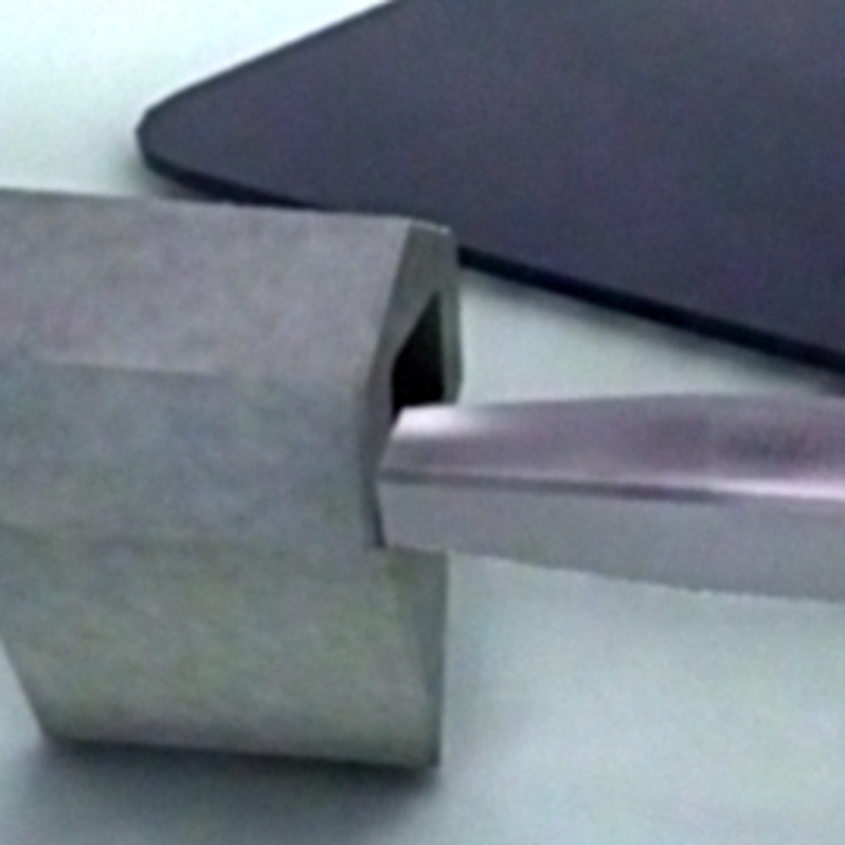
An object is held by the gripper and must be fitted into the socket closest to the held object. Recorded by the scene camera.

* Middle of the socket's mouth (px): (419, 382)
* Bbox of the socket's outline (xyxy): [390, 282, 444, 487]
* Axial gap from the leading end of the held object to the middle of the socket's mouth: 0.9 mm
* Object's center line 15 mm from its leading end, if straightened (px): (688, 497)
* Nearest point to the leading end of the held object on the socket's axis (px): (436, 383)
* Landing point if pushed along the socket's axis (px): (375, 473)
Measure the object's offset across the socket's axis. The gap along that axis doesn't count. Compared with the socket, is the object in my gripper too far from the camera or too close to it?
It's too close to the camera.
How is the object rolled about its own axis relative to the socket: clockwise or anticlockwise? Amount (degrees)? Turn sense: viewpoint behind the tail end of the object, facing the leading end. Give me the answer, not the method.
Anticlockwise, 5 degrees
